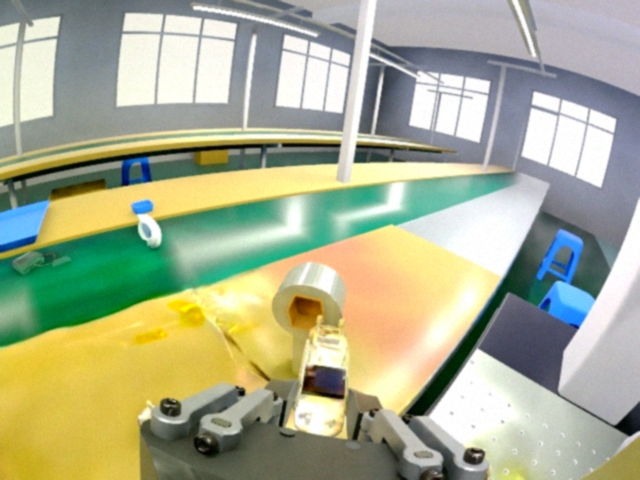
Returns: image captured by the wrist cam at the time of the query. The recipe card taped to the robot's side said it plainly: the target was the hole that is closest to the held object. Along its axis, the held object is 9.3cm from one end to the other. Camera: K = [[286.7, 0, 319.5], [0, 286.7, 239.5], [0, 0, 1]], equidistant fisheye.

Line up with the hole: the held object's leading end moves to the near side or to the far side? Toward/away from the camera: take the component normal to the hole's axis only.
Far side

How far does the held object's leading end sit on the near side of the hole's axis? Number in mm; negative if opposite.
11

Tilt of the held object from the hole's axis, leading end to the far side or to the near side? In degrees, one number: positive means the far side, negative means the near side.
0
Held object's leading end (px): (329, 326)
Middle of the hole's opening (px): (305, 314)
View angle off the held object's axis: 43 degrees
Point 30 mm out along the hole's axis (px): (296, 338)
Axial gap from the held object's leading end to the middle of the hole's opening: 18 mm
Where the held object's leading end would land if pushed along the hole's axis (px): (332, 311)
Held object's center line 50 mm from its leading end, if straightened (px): (316, 376)
